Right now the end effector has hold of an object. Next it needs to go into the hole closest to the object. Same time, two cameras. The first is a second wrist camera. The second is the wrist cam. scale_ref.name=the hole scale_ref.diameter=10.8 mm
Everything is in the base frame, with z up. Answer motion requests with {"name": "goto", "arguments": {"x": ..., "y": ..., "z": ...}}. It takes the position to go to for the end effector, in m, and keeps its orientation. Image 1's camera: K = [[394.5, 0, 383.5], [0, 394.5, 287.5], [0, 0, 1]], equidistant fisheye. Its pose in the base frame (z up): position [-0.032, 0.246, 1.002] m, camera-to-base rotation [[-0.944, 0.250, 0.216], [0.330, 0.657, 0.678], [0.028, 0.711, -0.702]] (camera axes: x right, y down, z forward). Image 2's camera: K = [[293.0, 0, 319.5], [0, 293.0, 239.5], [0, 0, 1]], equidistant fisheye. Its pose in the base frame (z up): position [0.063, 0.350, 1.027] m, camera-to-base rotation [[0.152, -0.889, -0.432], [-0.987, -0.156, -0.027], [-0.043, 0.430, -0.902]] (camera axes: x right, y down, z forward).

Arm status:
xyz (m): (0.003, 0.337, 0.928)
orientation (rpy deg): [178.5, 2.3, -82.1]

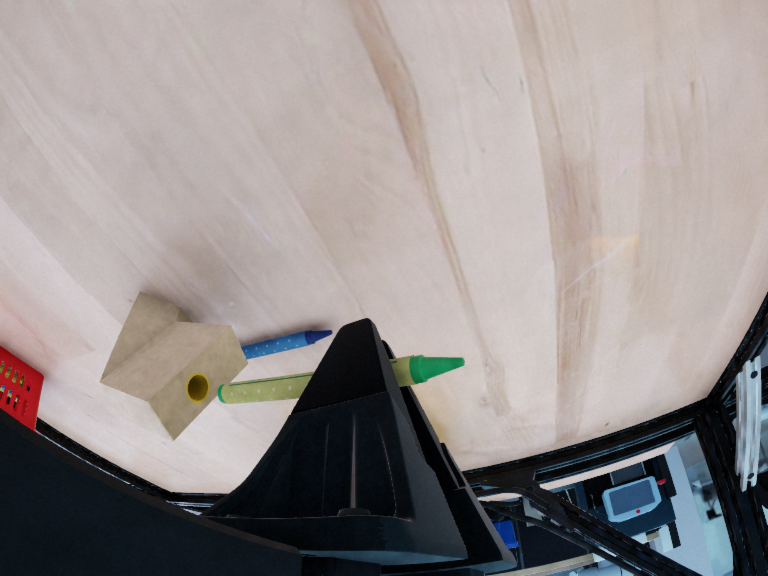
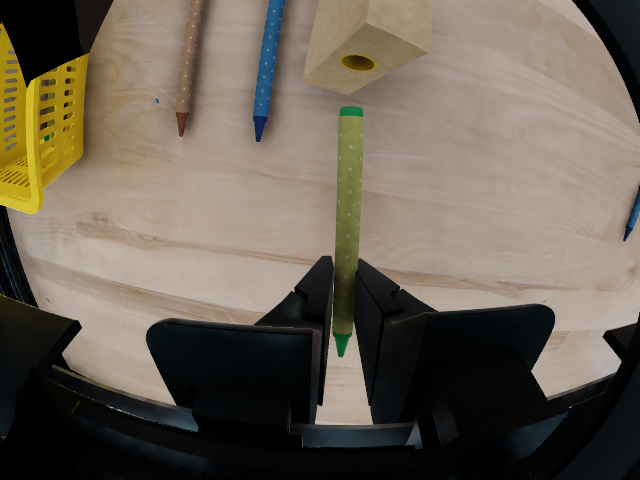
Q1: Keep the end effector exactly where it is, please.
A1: {"name": "goto", "arguments": {"x": 0.003, "y": 0.337, "z": 0.928}}
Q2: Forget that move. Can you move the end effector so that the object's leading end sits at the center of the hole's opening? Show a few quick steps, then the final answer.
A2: Now at (0.003, 0.337, 0.928)
Move by (0.016, 0.000, -0.005)
x: 0.003 + 0.016 = 0.019
y: 0.337 + 0.000 = 0.337
z: 0.928 - 0.005 = 0.923
Answer: {"name": "goto", "arguments": {"x": 0.019, "y": 0.337, "z": 0.923}}
